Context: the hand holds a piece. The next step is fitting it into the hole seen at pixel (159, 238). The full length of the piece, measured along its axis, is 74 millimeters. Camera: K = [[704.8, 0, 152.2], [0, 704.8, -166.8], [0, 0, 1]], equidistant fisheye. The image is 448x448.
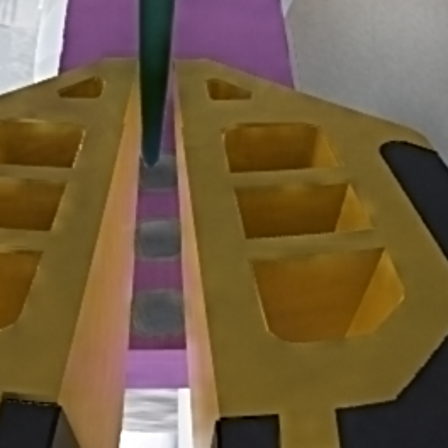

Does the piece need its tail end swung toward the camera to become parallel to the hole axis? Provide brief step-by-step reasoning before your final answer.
If it were straight, the piece would be seen about 30° from end-on
It's seen about 33° from end-on
Its tail end leans 33 - 30 = 3° away from the camera, so its leading end points toward the camera
So: yes
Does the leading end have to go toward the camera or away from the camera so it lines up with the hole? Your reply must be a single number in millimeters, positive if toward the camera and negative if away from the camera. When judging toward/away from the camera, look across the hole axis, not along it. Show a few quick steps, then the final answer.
Leading end at (150, 164), hole at (159, 238)
Gap along the axis ≈ 16.0 mm
Pushed straight in, it lands at (159, 206)
Its miss has a component of 31.8 px away from the camera
Scale that way ≈ 4.94 px/mm
Offset = 31.8 / 4.94 = 6.4 mm
So: 6.4
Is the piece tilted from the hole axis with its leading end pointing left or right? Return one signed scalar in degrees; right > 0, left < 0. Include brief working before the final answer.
Leading end at (150, 164)
30 mm back along its center line: (155, 41)
If it were straight, that would be at (126, 53)
The difference has a component of 31.9 px right
At about 7.71 px/mm, that's 31.9 / 7.71 = 4.1 mm
Its tail end leans asin(4.1 / 30) = 8° that way, so its leading end points left
So: -8
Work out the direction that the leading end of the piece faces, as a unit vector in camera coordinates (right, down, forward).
[-0.03, 0.86, 0.50]
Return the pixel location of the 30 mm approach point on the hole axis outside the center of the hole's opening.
(138, 158)
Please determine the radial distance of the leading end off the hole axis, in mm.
6.6 mm
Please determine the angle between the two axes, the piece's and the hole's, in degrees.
8°
